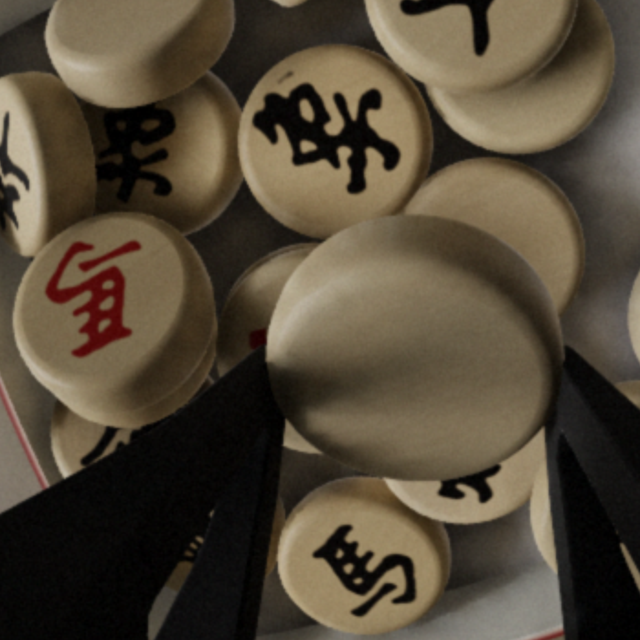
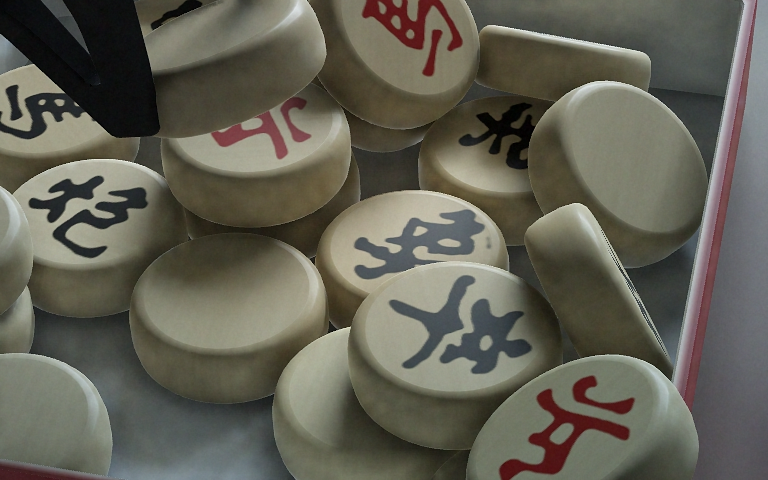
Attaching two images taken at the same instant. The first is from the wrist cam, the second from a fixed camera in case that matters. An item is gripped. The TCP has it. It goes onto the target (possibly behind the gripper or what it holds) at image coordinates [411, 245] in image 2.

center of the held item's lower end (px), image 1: (418, 327)
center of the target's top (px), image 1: (330, 141)
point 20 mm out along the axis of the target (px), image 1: (316, 138)
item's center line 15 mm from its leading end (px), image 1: (412, 387)
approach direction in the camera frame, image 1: [0.06, -0.04, 1.00]
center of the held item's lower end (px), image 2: (234, 94)
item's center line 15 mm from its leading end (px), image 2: (209, 33)
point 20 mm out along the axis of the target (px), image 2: (409, 179)
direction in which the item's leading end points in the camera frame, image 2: [0.33, 0.85, 0.40]
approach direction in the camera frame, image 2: [0.03, 0.76, 0.65]
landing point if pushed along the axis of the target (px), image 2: (249, 245)
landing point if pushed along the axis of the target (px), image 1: (422, 282)

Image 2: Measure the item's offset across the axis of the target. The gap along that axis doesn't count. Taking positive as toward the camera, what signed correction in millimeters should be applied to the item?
+4 mm

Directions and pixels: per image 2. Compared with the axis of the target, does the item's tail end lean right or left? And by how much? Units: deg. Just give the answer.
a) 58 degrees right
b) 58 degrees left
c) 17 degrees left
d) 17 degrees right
c

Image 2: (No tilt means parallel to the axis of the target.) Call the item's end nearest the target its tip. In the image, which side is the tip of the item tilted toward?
Right

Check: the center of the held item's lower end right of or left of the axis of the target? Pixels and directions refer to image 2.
left

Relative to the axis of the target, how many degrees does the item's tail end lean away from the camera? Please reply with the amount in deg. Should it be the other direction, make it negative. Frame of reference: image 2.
17

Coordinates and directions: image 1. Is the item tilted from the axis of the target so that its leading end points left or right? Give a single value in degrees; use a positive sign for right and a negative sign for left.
2

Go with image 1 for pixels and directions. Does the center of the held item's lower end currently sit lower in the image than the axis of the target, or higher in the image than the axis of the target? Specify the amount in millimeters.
lower, 32 mm

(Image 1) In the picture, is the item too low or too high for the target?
It's too low in the picture.
